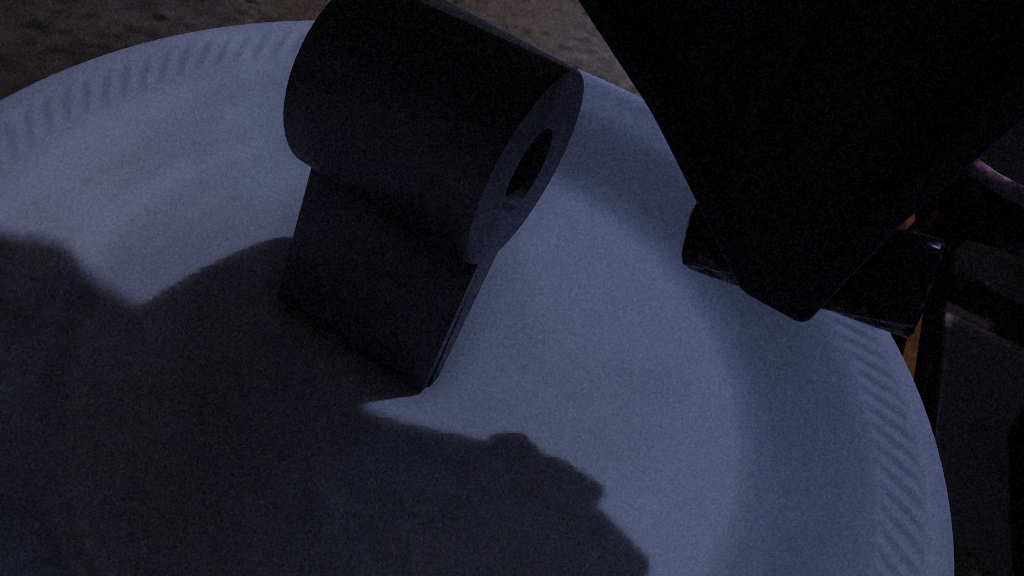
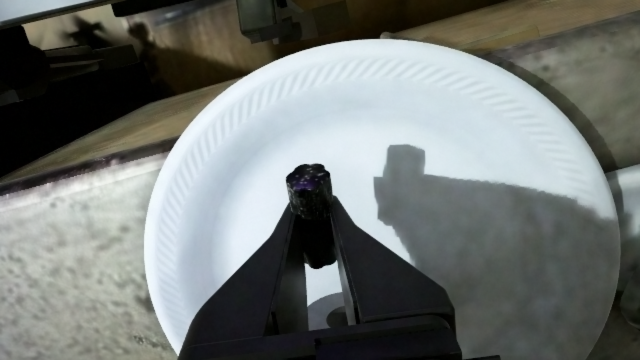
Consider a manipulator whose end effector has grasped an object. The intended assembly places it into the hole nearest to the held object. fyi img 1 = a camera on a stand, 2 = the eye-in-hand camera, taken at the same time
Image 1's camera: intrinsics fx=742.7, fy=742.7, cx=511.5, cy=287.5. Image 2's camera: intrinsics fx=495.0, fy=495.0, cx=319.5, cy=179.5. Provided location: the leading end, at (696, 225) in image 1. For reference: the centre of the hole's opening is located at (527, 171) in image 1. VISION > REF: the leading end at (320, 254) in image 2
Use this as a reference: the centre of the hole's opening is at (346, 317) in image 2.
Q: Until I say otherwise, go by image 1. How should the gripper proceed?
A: Swing the object's tail end 13.0 degrees toward the bottom of the picture and 12.7 degrees further from the camera, pivoting on its leading end. Move the object 0.63 cm toward the bottom of the picture and 0.28 cm nearer to the camera. Then push it straight in.
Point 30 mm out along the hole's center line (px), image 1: (671, 252)
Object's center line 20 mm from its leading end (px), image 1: (810, 257)
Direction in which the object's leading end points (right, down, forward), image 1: [-0.85, -0.30, 0.43]
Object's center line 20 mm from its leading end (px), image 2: (314, 215)
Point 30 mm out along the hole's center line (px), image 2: (337, 252)
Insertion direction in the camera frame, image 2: [0.13, 0.94, 0.32]
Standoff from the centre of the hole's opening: 3.13 cm
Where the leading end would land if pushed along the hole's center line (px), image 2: (331, 323)
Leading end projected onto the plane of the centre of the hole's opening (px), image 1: (547, 143)
